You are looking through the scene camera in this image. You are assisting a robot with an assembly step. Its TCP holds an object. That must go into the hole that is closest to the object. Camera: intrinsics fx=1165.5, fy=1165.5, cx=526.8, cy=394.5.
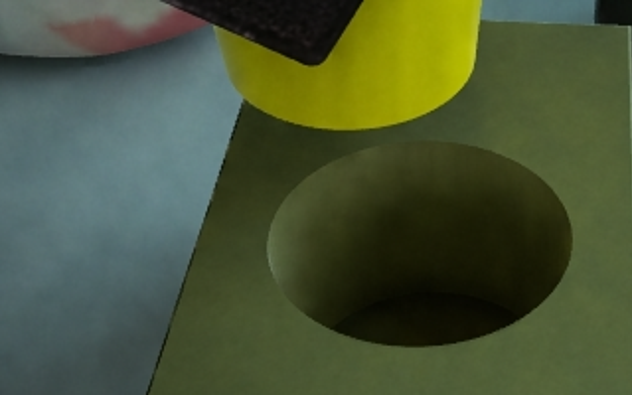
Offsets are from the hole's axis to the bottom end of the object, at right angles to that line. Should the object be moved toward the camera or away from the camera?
toward the camera
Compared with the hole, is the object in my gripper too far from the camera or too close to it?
It's too far from the camera.
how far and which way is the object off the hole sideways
7.8 mm left
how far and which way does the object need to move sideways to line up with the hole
7.8 mm right
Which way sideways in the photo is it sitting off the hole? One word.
left
